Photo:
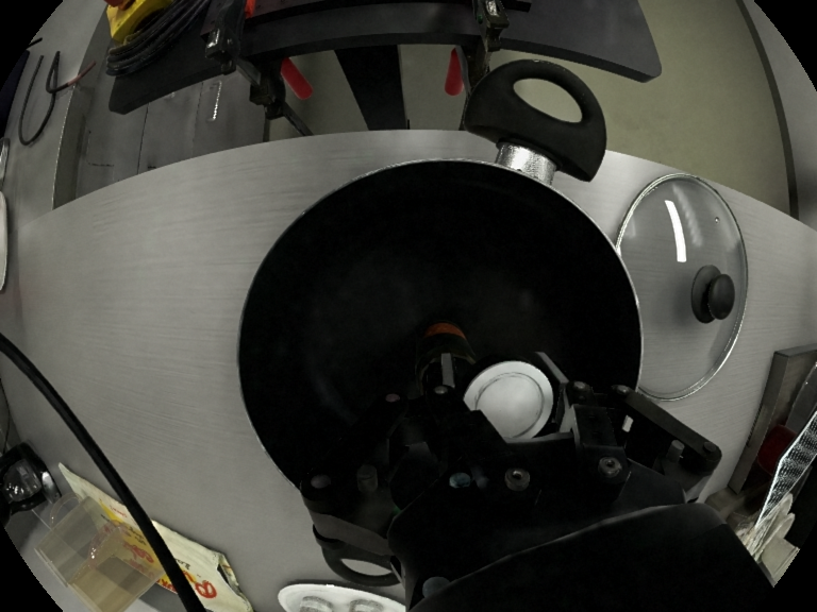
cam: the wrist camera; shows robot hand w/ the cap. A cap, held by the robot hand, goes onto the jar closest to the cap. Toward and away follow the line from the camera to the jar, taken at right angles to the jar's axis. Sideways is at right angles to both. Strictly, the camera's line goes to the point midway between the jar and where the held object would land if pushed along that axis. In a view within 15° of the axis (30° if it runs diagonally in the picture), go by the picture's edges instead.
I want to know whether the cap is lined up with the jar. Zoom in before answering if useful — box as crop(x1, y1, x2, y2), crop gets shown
crop(390, 240, 630, 480)
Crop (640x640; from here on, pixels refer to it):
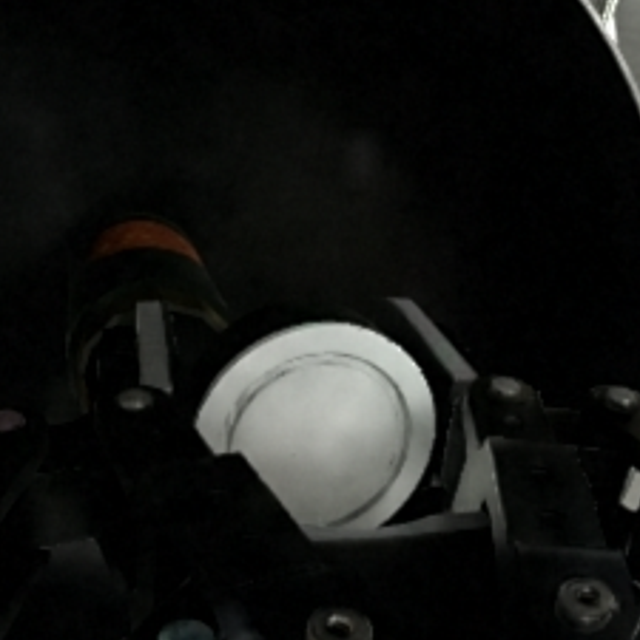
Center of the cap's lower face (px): [295, 412]
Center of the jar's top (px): [160, 383]
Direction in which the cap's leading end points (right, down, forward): [0.05, -0.11, 0.99]
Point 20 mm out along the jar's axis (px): [170, 425]
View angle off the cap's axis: 26°
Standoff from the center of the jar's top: 35.8 mm
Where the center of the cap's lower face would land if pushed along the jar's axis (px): [254, 340]
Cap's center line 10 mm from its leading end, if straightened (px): [309, 438]
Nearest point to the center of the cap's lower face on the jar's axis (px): [179, 464]
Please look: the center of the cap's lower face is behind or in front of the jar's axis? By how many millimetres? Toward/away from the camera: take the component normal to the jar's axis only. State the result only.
1.4 mm in front
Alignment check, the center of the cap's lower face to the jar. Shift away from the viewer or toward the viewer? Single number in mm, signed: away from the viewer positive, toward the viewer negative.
1.4
